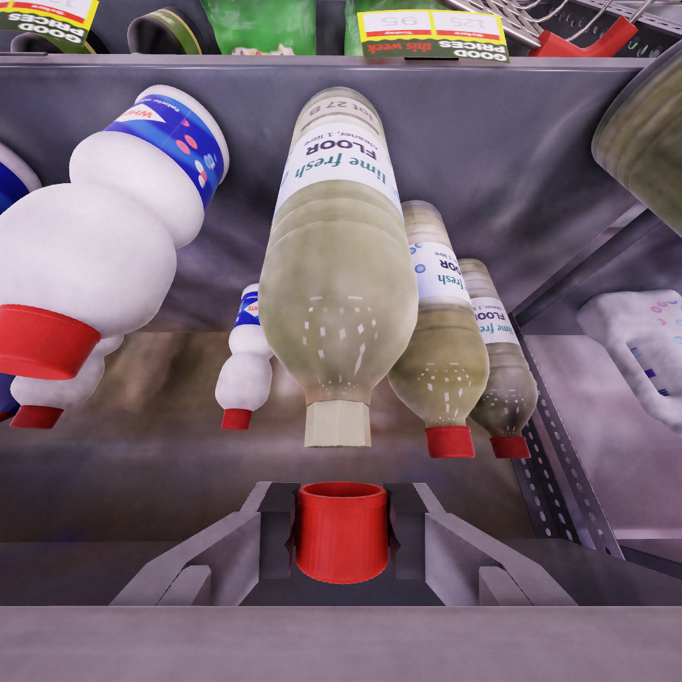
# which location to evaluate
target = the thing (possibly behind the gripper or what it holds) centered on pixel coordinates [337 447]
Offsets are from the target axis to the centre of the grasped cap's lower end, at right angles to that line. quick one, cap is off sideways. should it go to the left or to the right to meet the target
to the left
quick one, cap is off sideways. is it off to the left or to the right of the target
to the right
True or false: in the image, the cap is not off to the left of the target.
True
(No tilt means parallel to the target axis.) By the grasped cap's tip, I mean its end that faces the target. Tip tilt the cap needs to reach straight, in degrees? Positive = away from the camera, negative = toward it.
+4°
